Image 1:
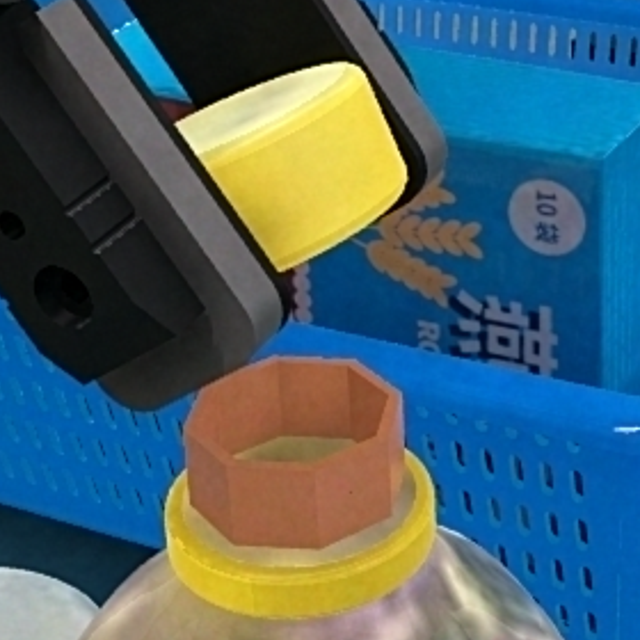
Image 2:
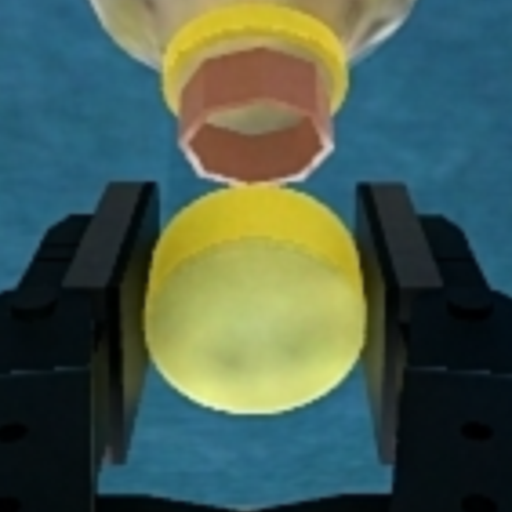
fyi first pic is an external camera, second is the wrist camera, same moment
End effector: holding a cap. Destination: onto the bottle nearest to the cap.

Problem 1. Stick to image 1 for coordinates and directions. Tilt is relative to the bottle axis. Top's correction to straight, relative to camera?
13° toward the camera.

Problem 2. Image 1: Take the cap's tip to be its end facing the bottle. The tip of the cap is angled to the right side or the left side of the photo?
It is angled to the right side.

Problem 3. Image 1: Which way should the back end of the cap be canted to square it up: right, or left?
It should be canted right.
